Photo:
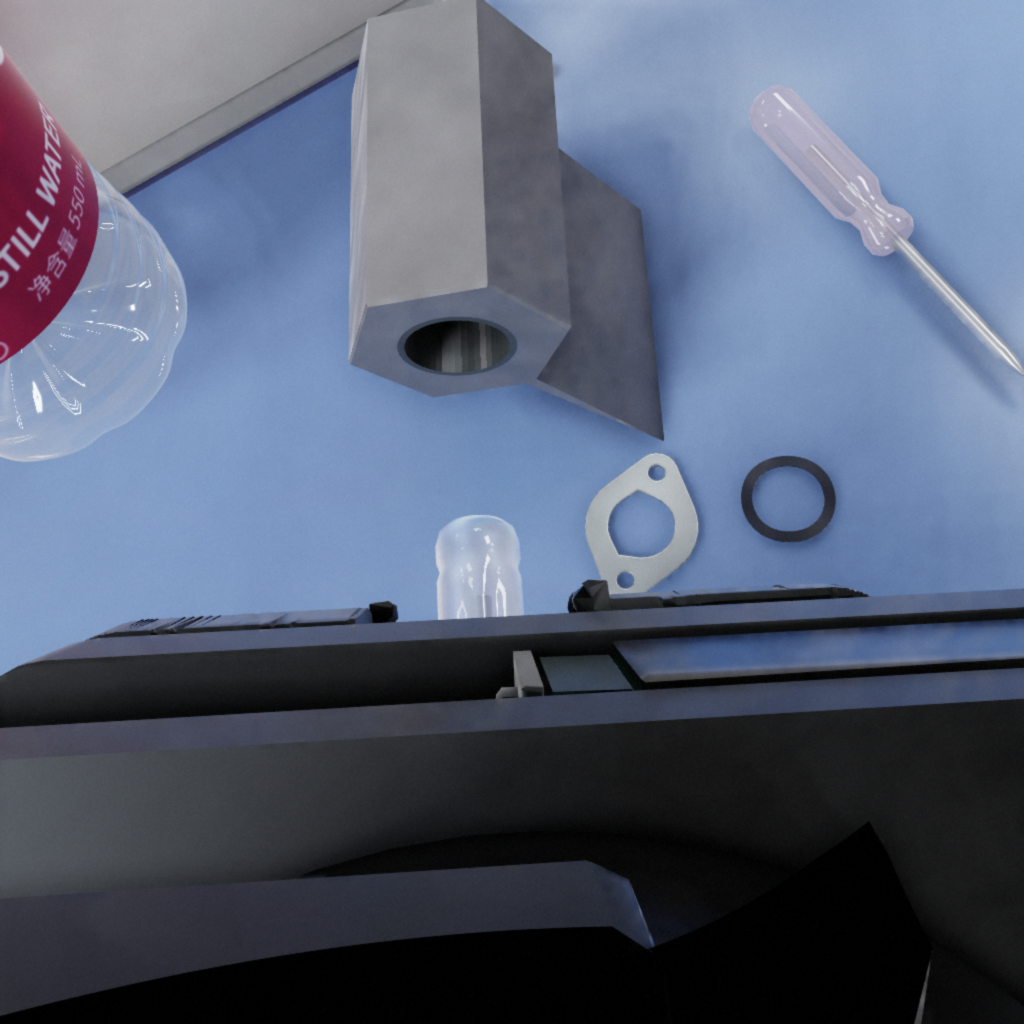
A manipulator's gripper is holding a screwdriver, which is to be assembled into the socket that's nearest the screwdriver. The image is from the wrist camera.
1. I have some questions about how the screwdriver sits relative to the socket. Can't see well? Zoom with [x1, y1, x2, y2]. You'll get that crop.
[290, 160, 740, 610]
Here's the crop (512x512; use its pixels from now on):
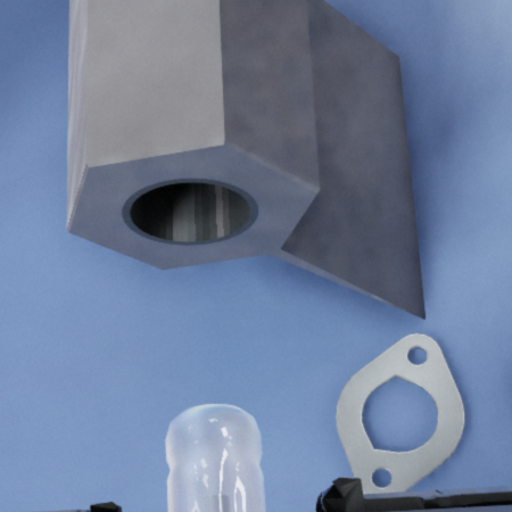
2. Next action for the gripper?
Move the screwdriver 2.1 mm to the left and 3.2 mm away from the viewer. Then guide it straight in.
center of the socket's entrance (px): (190, 213)
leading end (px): (211, 409)
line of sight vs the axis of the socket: 61°
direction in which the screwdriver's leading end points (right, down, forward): [-0.06, -0.94, 0.34]
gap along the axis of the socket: 30.6 mm
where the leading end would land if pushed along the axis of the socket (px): (205, 201)
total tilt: 1°
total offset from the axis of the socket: 3.9 mm
